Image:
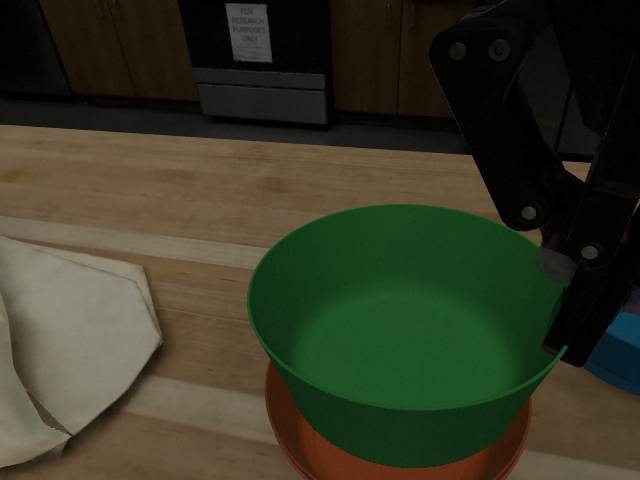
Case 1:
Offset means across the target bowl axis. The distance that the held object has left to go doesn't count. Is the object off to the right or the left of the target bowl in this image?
The right
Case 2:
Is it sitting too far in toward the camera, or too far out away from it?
Too far in toward the camera
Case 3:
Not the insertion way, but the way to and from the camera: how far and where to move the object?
6.9 mm farther from the camera
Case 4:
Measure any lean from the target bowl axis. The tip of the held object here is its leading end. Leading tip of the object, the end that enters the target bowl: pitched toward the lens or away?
Toward the lens
